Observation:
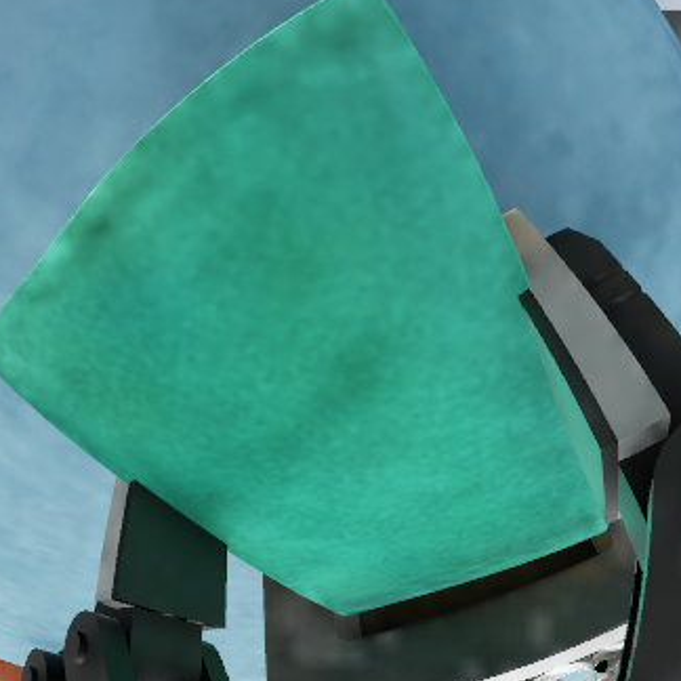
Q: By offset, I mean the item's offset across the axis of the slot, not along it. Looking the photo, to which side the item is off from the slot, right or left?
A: Right

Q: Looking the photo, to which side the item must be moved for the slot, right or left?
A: Left

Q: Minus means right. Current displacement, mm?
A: -1 mm

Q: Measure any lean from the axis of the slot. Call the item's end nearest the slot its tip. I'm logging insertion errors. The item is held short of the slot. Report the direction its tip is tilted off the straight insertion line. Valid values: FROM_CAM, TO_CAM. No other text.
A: TO_CAM

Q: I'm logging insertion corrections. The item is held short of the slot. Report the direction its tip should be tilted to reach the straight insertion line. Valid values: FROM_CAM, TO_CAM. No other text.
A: FROM_CAM

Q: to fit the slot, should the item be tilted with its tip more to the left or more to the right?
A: left

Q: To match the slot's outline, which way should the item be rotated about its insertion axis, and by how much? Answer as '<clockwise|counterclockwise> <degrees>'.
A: counterclockwise 5.8

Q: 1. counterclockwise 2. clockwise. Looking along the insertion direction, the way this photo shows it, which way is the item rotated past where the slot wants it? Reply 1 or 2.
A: 2
